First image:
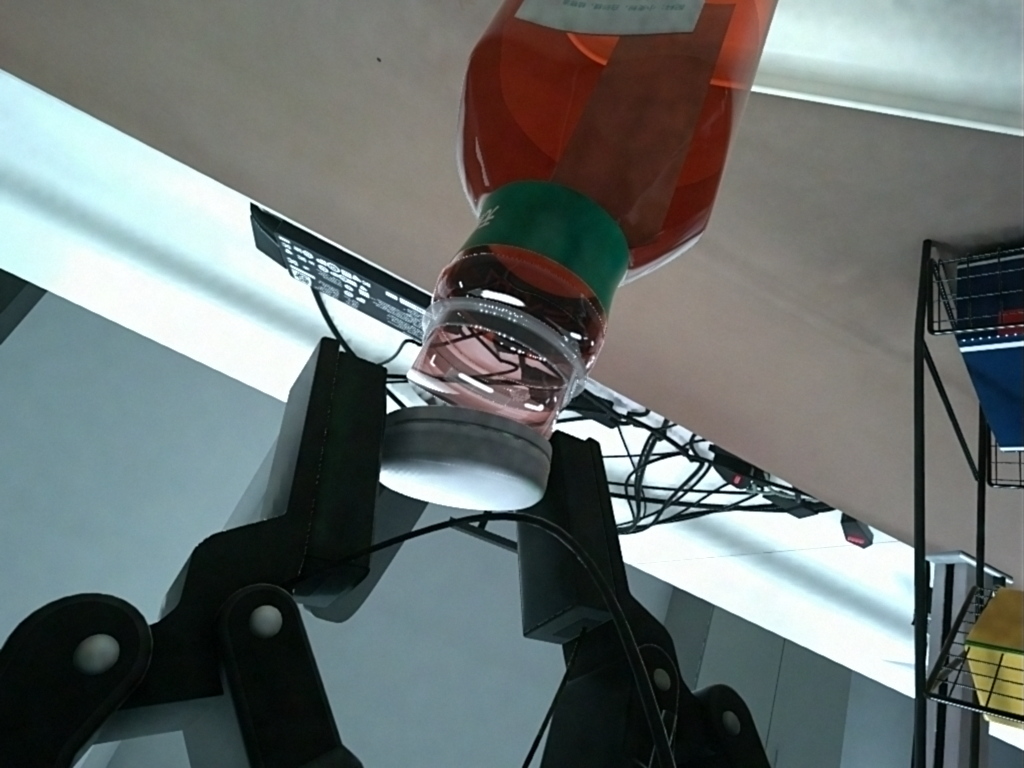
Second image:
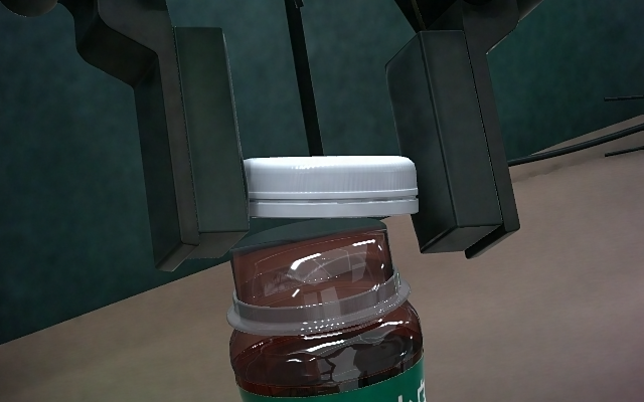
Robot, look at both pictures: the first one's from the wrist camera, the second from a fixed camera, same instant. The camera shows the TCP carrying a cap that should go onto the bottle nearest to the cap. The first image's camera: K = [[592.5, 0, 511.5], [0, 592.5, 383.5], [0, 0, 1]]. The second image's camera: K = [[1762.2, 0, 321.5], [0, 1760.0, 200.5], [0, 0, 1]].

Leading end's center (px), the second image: (325, 213)

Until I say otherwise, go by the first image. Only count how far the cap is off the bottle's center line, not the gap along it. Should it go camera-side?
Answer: Yes.

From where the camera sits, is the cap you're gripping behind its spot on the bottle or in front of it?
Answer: Behind
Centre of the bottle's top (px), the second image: (307, 239)
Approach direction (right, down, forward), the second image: [0.15, 0.96, 0.23]
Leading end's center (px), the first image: (465, 439)
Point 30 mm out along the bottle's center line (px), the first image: (422, 532)
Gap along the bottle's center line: 6.1 mm
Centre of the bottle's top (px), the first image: (478, 407)

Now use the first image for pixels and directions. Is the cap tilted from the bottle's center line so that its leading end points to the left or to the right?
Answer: Left

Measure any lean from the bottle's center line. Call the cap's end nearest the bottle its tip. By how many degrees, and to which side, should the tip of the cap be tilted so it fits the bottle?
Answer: 14° to the right
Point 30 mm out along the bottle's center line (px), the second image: (286, 106)
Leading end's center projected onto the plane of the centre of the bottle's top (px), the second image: (330, 240)
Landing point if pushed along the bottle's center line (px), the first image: (476, 416)
